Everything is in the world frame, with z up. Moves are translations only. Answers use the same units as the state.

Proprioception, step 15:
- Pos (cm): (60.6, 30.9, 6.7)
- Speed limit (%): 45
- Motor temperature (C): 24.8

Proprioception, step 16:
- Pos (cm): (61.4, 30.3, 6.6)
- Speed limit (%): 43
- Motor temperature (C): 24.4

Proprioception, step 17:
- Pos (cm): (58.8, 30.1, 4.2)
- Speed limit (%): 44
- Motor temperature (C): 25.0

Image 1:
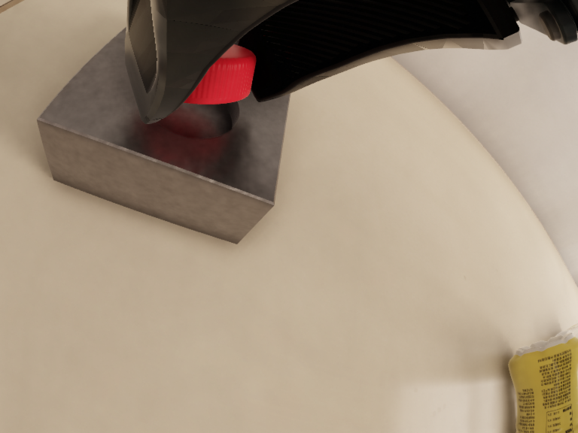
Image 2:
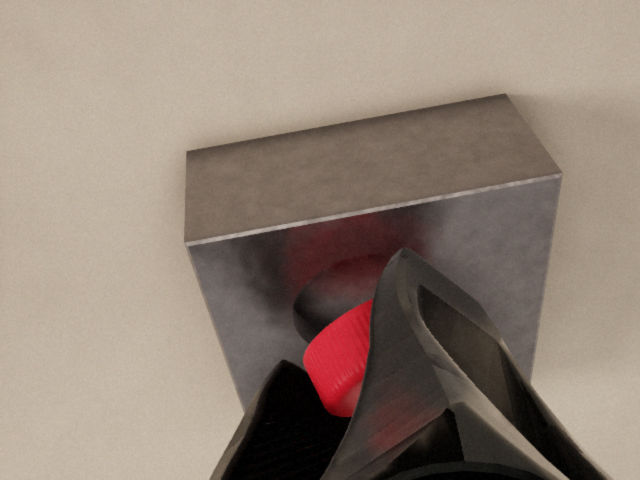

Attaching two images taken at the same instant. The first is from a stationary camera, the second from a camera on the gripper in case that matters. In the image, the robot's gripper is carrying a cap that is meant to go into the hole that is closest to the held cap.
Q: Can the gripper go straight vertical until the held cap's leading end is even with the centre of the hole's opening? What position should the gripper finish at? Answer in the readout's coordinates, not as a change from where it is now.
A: (58.8, 30.1, 3.4)
